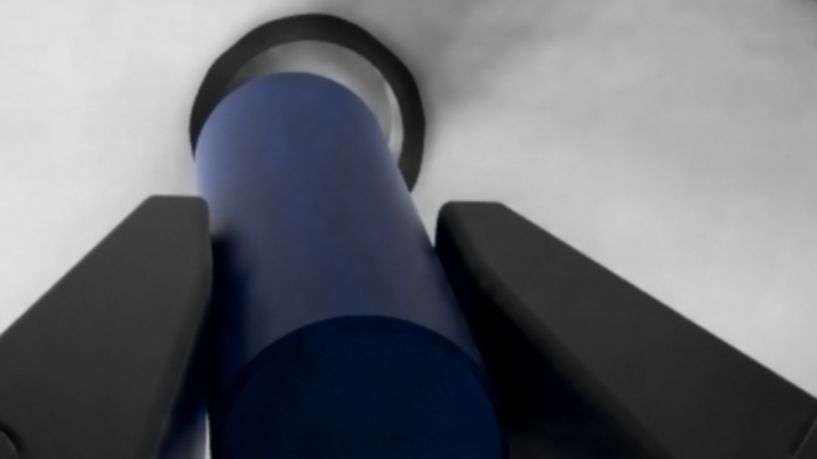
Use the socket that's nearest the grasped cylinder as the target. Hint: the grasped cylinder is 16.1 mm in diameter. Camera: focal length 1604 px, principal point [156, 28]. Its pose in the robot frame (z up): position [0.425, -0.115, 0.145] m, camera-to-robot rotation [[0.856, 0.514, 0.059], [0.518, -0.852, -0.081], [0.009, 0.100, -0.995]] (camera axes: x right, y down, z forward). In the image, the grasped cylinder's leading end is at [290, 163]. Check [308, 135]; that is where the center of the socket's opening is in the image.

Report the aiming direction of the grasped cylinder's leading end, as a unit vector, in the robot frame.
[-0.06, 0.13, -0.99]

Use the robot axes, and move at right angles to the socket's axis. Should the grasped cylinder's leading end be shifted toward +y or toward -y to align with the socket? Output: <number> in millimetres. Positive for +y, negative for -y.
2.0

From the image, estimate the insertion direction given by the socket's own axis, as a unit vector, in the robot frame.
[0.00, 0.00, -1.00]

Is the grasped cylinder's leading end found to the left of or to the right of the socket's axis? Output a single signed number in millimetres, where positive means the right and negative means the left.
-2.3

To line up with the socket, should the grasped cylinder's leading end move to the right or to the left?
Right

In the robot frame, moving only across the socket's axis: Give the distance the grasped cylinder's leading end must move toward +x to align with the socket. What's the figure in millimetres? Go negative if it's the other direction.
1.6

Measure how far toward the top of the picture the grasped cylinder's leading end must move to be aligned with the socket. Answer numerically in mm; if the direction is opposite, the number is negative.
0.9

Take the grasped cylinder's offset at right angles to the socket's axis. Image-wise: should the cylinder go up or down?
Up

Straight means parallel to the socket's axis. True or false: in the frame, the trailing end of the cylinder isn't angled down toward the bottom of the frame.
False

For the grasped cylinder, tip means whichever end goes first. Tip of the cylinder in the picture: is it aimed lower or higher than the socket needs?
higher

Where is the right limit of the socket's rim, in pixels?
[404, 135]

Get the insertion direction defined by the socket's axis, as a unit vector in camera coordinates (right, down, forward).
[-0.01, -0.10, 0.99]

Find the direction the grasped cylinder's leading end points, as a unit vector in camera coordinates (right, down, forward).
[0.01, -0.24, 0.97]

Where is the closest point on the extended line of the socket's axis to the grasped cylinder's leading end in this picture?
[318, 153]

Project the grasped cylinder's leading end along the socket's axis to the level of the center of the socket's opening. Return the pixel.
[281, 145]
